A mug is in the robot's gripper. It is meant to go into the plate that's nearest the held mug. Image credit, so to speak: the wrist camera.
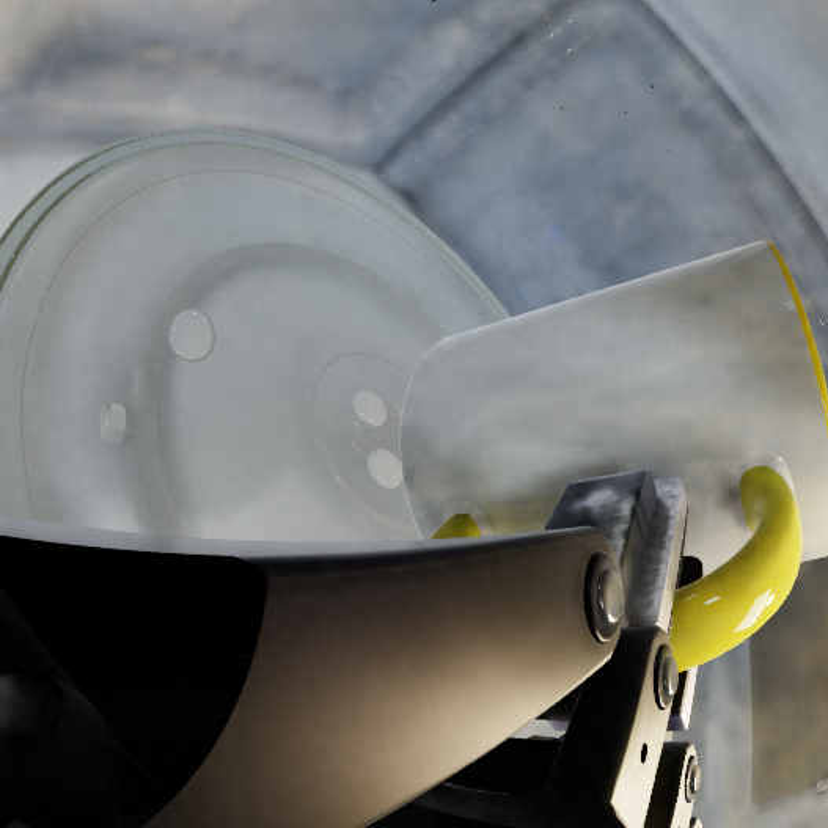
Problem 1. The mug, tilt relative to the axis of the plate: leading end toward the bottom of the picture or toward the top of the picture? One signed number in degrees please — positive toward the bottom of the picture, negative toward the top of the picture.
-18
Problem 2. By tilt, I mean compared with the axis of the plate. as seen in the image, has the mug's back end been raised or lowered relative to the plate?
it's been lowered.
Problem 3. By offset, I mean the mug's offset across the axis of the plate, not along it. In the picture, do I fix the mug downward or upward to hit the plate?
Fix it upward in the picture.
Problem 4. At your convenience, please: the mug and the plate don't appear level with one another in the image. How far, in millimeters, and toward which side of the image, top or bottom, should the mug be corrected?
Toward the top, 22.1 mm
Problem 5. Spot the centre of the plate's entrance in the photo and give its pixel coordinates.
[411, 426]
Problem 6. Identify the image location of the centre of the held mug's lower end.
[482, 464]
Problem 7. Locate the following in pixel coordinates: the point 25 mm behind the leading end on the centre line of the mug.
[556, 451]
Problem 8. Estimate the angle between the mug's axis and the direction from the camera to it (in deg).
59 degrees
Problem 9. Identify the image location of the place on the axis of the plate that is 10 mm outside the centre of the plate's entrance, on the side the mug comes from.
[432, 412]
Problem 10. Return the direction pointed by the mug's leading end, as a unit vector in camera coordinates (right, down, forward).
[-0.86, 0.26, 0.43]
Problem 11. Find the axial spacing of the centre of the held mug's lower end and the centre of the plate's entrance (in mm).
17.1 mm
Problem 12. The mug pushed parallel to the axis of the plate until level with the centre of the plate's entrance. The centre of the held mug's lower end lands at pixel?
[443, 485]
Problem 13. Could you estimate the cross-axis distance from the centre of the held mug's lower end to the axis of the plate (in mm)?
22.2 mm
